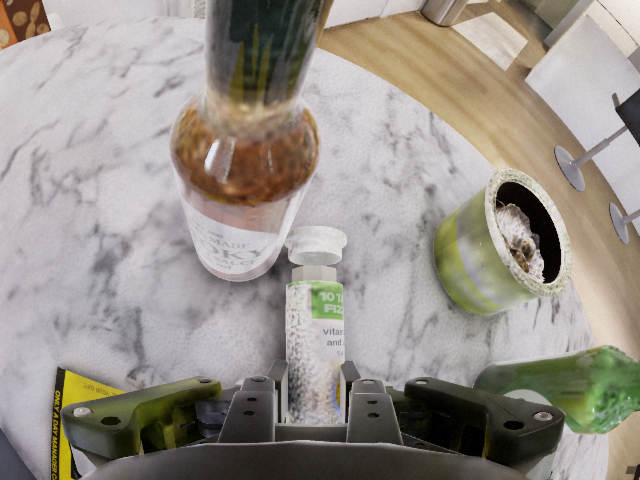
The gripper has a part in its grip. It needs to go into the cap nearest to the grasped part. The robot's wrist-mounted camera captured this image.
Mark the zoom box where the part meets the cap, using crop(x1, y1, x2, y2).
crop(210, 200, 460, 450)
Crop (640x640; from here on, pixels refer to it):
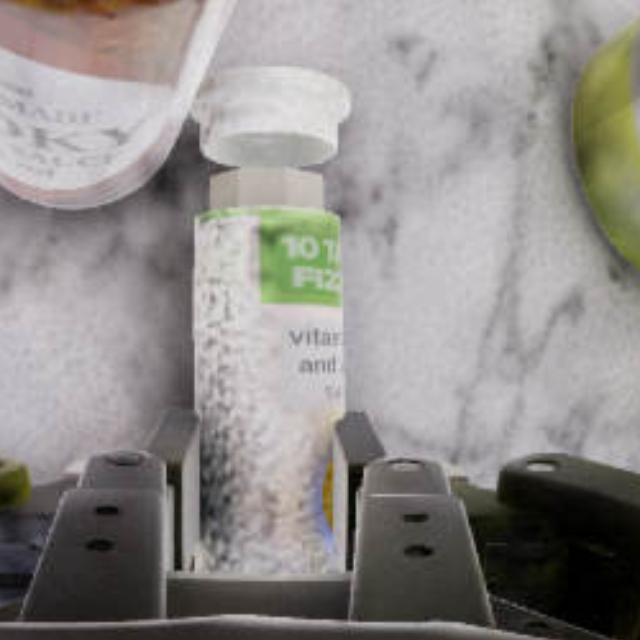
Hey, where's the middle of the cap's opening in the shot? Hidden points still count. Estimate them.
(269, 151)
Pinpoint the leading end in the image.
(267, 180)
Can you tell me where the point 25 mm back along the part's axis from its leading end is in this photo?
(268, 304)
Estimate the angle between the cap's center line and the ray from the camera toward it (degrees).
73°
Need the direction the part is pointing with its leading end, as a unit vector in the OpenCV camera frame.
[-0.01, -0.94, 0.33]
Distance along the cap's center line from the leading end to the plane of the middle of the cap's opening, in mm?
7.0 mm
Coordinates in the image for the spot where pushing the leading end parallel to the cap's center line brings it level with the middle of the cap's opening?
(267, 147)
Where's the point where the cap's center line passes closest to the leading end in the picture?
(269, 183)
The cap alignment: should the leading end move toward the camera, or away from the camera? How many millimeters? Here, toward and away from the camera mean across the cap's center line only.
Away, 2.6 mm
